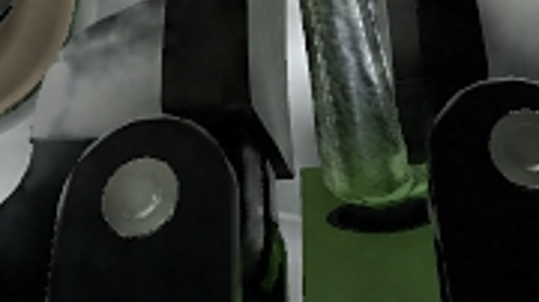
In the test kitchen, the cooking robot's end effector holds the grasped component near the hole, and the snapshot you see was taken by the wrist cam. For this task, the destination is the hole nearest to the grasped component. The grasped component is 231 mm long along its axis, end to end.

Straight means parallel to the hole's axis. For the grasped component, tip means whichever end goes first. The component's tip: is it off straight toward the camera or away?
Toward, by 3°.

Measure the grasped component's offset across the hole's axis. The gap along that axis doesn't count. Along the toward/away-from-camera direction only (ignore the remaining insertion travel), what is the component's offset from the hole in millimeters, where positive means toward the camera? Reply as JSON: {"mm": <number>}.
{"mm": 3.2}

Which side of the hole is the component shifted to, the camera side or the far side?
The camera side, 3.2 mm.

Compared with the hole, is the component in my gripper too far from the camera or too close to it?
It's too close to the camera.
